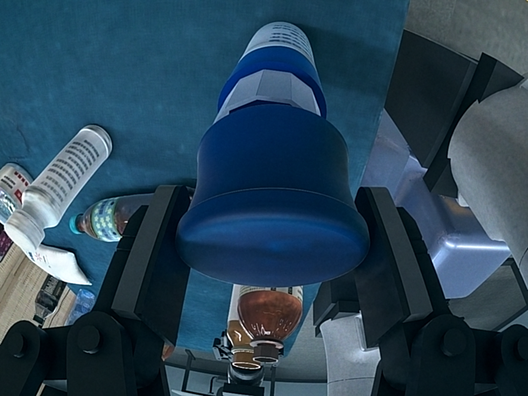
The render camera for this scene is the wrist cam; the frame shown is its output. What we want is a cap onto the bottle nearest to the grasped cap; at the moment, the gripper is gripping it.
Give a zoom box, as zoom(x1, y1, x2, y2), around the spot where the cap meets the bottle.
zoom(120, 0, 430, 310)
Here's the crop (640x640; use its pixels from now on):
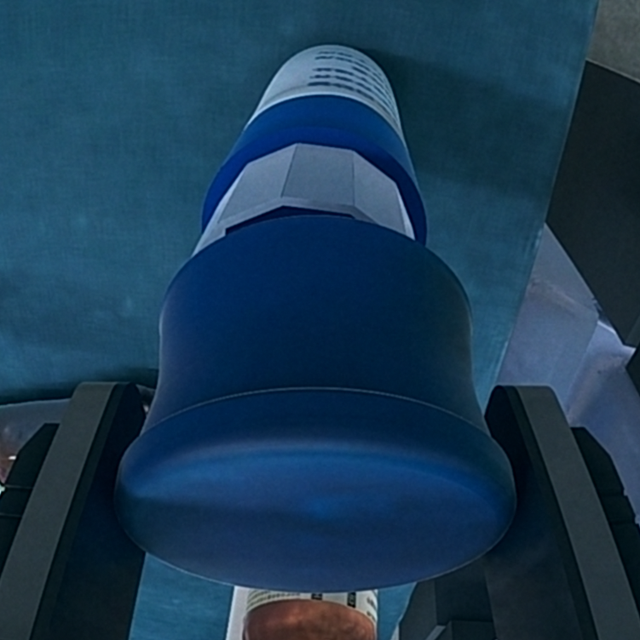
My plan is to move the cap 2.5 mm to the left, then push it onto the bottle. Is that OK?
No. Swing the cap's rear end 4 degrees to the left and 13 degrees toward the viewer, pivoting on its leading end. Then make that move, and slide it straight on.
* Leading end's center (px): (315, 339)
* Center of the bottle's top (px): (302, 312)
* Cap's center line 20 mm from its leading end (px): (315, 456)
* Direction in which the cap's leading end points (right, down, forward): [0.02, -0.83, 0.56]
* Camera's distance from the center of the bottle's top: 9.0 cm
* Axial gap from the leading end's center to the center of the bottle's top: 6.8 mm
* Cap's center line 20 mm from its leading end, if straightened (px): (306, 434)
